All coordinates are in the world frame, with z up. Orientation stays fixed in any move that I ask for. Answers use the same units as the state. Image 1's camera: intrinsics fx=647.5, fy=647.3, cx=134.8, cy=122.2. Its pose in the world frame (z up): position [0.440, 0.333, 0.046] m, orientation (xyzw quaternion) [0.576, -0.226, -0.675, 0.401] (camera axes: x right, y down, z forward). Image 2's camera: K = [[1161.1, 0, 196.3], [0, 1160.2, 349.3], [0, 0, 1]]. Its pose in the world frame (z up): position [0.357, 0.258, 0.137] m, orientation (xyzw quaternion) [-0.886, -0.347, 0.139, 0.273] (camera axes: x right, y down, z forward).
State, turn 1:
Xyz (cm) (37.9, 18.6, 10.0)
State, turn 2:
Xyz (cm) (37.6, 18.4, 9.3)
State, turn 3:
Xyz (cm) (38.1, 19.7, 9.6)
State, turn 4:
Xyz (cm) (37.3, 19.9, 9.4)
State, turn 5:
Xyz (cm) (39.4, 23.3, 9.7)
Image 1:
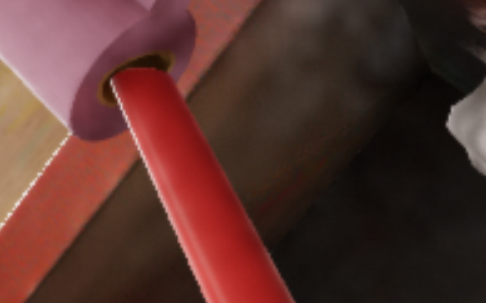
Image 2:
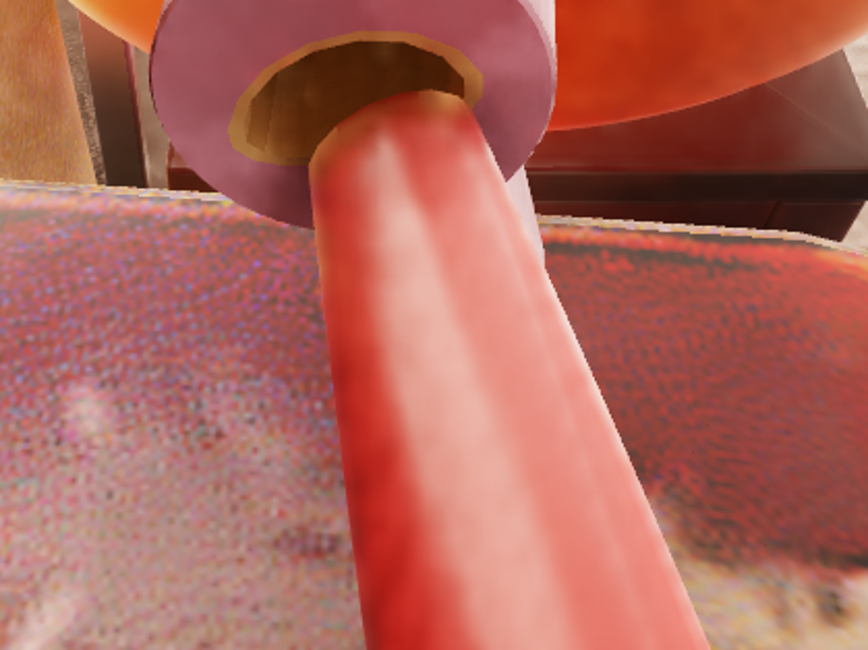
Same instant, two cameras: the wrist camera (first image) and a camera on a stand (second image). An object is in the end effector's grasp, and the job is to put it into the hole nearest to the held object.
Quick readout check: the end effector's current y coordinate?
23.3
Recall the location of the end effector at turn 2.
(37.6, 18.4, 9.3)
